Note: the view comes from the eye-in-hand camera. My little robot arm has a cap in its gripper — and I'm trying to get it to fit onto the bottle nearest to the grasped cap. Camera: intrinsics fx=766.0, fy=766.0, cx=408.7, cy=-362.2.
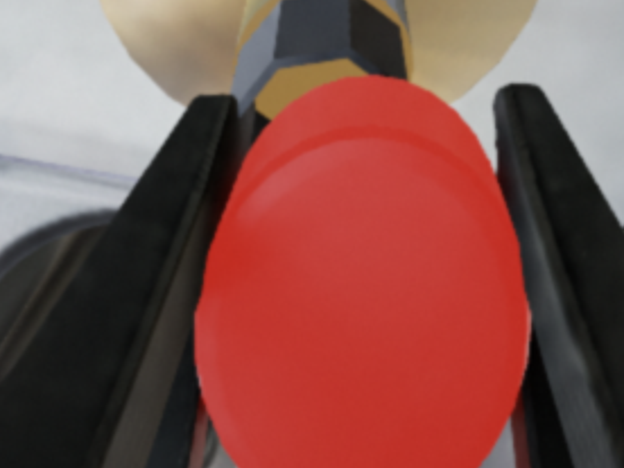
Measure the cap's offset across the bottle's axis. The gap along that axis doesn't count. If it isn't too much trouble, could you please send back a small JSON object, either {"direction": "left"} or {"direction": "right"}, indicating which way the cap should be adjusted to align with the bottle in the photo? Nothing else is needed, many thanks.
{"direction": "left"}
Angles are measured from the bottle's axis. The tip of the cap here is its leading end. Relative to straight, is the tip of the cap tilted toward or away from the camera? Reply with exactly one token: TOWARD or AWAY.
AWAY
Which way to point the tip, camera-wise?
Toward the camera.
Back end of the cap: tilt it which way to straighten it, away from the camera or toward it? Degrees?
Away from the camera, 16.1°
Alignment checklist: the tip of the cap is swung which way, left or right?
right
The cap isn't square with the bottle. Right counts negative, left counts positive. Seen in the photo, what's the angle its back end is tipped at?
2.6°
